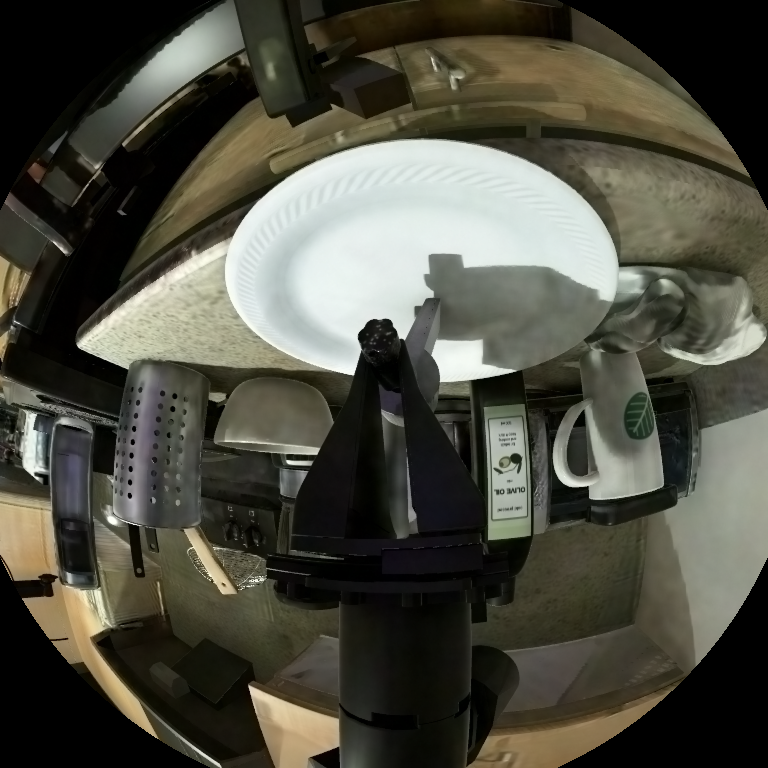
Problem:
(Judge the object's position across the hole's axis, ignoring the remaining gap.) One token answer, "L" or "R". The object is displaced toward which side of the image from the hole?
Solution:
L
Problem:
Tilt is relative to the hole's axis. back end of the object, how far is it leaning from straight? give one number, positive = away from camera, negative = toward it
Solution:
+6°
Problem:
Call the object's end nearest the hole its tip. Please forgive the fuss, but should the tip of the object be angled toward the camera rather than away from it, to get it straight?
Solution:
No
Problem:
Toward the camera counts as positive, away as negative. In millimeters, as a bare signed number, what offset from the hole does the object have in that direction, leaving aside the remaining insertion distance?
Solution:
1.6
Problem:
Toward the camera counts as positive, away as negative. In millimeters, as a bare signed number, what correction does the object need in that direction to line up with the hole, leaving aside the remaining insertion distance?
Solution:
-1.6
